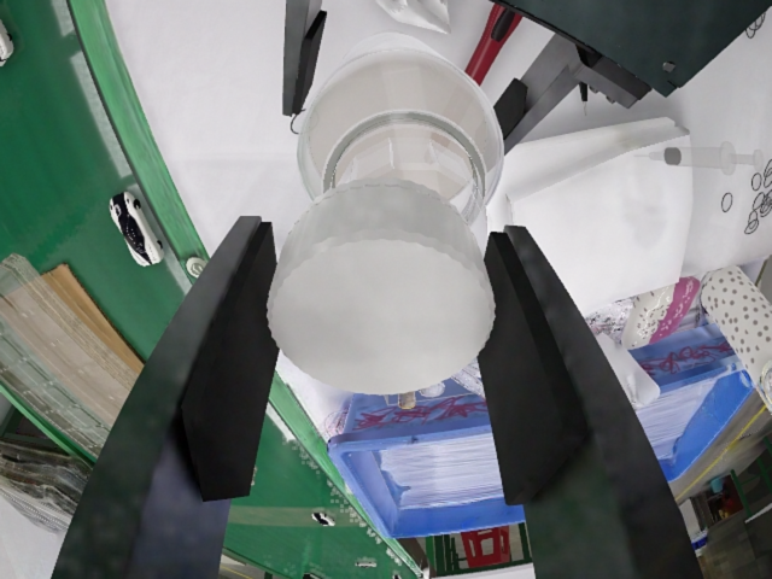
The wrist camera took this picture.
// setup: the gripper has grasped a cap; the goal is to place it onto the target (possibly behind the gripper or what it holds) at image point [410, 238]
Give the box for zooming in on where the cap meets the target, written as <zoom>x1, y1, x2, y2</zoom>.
<zoom>210, 60, 580, 430</zoom>
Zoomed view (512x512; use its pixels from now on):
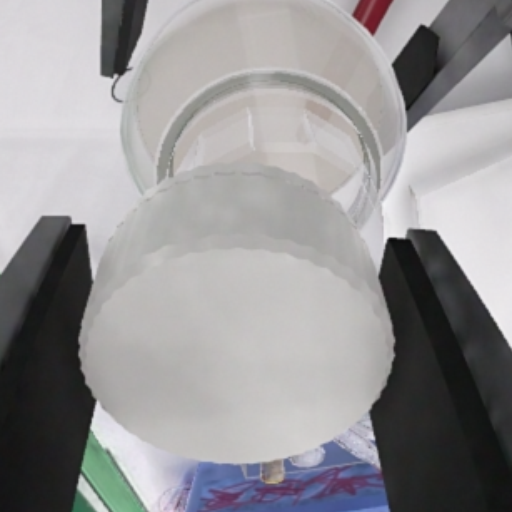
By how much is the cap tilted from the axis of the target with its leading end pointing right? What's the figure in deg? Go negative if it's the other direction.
0.1
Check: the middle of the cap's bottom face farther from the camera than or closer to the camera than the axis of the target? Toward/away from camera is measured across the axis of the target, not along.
Farther
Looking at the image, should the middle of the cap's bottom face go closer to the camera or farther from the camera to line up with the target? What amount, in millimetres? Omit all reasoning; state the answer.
Closer, 4.1 mm
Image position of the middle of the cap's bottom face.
(236, 283)
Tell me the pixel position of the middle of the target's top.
(278, 247)
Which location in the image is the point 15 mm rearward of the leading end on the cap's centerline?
(236, 356)
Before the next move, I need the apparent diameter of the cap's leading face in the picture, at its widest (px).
264 px
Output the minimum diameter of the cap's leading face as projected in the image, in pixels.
215 px
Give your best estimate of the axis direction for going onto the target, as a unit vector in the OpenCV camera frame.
[-0.01, -0.64, 0.77]
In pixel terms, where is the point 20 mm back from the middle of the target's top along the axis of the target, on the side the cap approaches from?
(288, 341)
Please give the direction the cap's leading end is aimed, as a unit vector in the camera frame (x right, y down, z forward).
[-0.01, -0.65, 0.76]
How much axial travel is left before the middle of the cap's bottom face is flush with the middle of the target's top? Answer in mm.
2.6 mm
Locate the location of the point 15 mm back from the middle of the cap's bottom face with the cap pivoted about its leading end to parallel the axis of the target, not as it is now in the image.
(236, 355)
